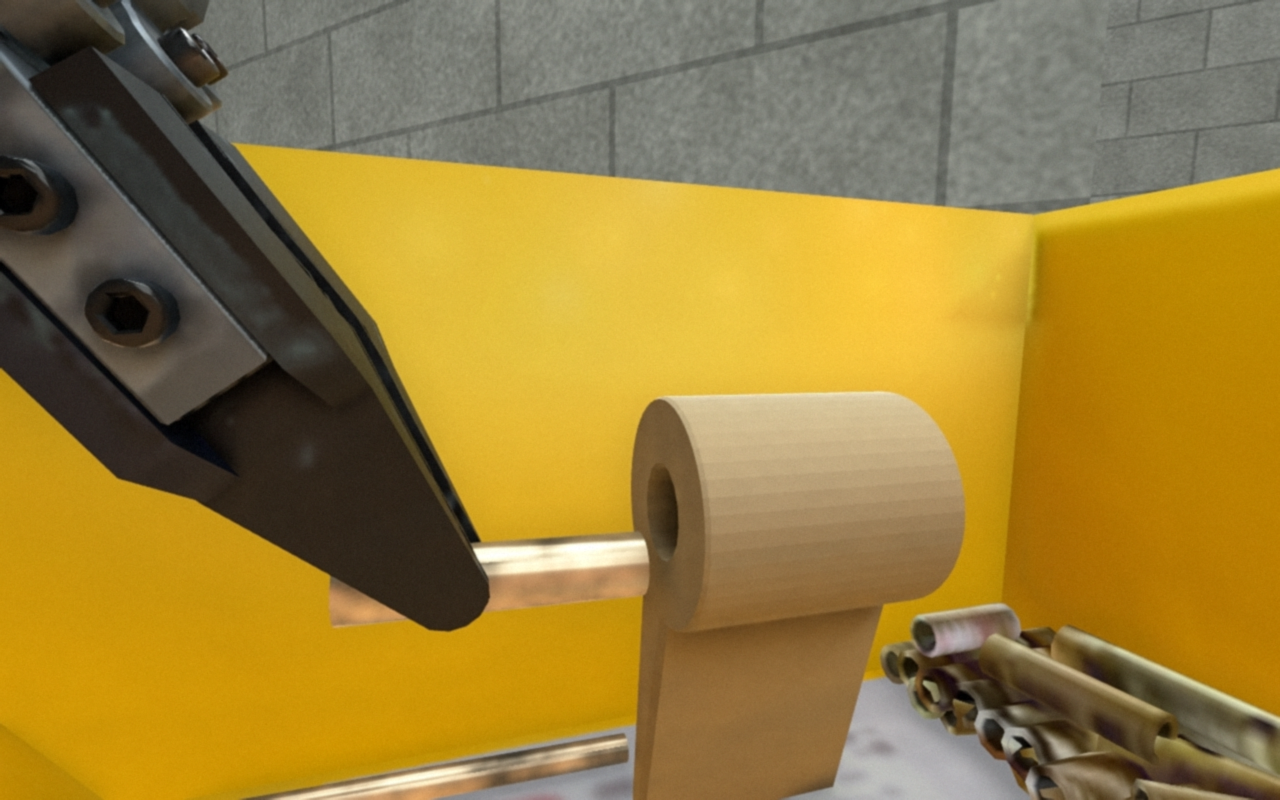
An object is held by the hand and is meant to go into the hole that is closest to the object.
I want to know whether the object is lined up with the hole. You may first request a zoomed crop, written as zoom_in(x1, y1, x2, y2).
zoom_in(490, 390, 800, 700)
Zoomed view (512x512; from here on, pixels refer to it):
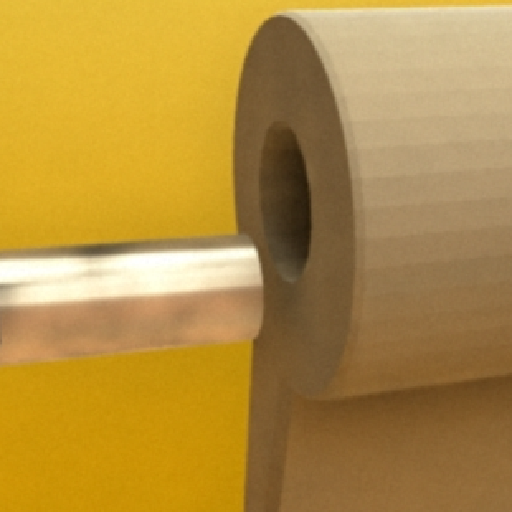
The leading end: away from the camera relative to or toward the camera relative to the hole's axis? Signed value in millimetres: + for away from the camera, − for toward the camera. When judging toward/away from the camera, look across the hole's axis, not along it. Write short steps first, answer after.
Leading end at (247, 285), hole at (283, 200)
Gap along the axis ≈ 3.0 mm
Pushed straight in, it lands at (281, 282)
Its miss has a component of 9.2 px away from the camera
Scale that way ≈ 3.74 px/mm
Offset = 9.2 / 3.74 = 2.5 mm
Answer: +2.5
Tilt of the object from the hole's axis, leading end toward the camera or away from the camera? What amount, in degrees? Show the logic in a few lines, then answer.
Leading end at (247, 285)
10 mm back along its center line: (125, 296)
If it were straight, that would be at (125, 298)
The difference has a component of 0.4 px toward the camera
At about 2.04 px/mm, that's 0.4 / 2.04 = 0.2 mm
Its tail end leans asin(0.2 / 10) = 1° that way, so its leading end points away from the camera
Answer: 1° away
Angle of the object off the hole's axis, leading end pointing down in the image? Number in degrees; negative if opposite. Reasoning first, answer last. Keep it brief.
Leading end at (247, 285)
10 mm back along its center line: (125, 296)
If it were straight, that would be at (125, 298)
The difference has a component of 2.1 px up in the image
At about 13.19 px/mm, that's 2.1 / 13.19 = 0.2 mm
Its tail end leans asin(0.2 / 10) = 1° that way, so its leading end points down in the image
Answer: +1
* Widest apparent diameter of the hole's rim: 163 px
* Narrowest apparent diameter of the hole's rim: 50 px
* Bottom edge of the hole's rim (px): (291, 284)
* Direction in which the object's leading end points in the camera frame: [0.95, 0.00, 0.30]
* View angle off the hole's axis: 72°
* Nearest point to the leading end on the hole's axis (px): (248, 203)
